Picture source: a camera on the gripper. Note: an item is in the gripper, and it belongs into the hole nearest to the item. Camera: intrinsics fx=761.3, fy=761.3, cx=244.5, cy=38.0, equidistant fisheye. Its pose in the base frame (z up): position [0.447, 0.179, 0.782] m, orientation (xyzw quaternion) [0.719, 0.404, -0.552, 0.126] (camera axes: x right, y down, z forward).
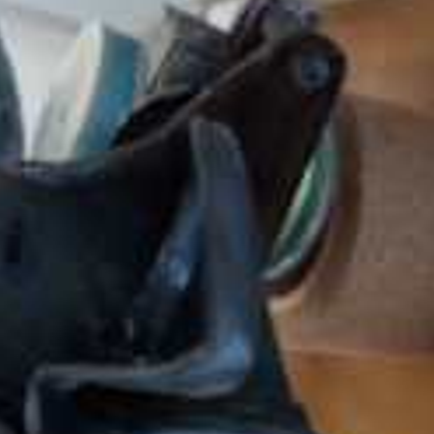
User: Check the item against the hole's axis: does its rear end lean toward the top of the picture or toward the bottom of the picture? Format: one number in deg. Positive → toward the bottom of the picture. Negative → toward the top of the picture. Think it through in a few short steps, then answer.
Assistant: Leading end at (283, 191)
50 mm back along its center line: (91, 126)
If it were straight, that would be at (83, 146)
The difference has a component of 21.8 px toward the top of the picture
At about 4.58 px/mm, that's 21.8 / 4.58 = 4.8 mm
Its rear end leans asin(4.8 / 50) = 6° that way, so its leading end points toward the bottom of the picture
Final answer: -6
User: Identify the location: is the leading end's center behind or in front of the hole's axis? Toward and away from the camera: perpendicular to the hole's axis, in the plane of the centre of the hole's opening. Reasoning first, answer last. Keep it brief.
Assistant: Leading end at (283, 191), hole at (286, 211)
Gap along the axis ≈ 6.0 mm
Pushed straight in, it lands at (305, 196)
Its miss has a component of 15.8 px toward the viewer
Scale that way ≈ 1.87 px/mm
Offset = 15.8 / 1.87 = 8.4 mm
Final answer: in front
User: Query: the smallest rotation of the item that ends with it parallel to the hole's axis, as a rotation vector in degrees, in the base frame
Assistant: [6, 3, 0]
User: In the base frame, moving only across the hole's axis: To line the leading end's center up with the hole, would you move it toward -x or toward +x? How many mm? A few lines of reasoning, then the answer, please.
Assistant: Move toward the bottom of the picture ≈ 4.8 mm, along [0.81, -0.58, 0.00]
Move away from the viewer ≈ 8.4 mm, along [-0.58, -0.81, 0.00]
x: 4.8 × 0.81 + 8.4 × -0.58 = -1.0 mm
Final answer: 1.0 mm -x
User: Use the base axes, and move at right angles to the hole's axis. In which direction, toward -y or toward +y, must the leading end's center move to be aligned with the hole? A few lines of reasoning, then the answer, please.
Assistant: Move toward the bottom of the picture ≈ 4.8 mm, along [0.81, -0.58, 0.00]
Move away from the viewer ≈ 8.4 mm, along [-0.58, -0.81, 0.00]
y: 4.8 × -0.58 + 8.4 × -0.81 = -9.6 mm
Final answer: -y
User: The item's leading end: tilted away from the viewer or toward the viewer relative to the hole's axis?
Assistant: away
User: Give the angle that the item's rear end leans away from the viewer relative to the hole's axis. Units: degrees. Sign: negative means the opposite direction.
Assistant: -3
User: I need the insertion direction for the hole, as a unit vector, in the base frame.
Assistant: [0.00, 0.00, -1.00]
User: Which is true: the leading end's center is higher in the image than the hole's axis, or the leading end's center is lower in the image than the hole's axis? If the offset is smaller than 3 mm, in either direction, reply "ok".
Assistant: higher
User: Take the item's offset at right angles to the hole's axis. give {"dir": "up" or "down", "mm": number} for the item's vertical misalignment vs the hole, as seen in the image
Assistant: {"dir": "up", "mm": 4.8}
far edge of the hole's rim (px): (250, 203)
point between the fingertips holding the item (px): (155, 129)
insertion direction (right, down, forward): [0.90, 0.26, 0.36]
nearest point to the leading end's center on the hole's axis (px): (265, 207)
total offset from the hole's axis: 9.7 mm
